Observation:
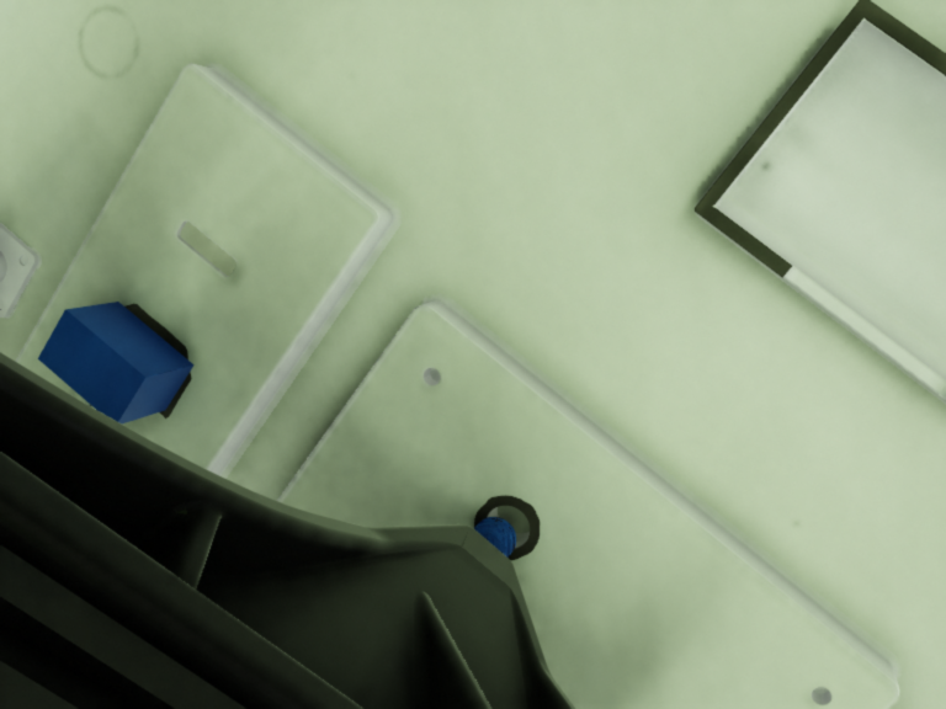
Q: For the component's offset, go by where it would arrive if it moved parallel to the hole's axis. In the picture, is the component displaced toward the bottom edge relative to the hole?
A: Yes
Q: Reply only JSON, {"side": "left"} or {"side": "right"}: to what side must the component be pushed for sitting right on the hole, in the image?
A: {"side": "right"}
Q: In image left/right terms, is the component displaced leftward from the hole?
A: Yes
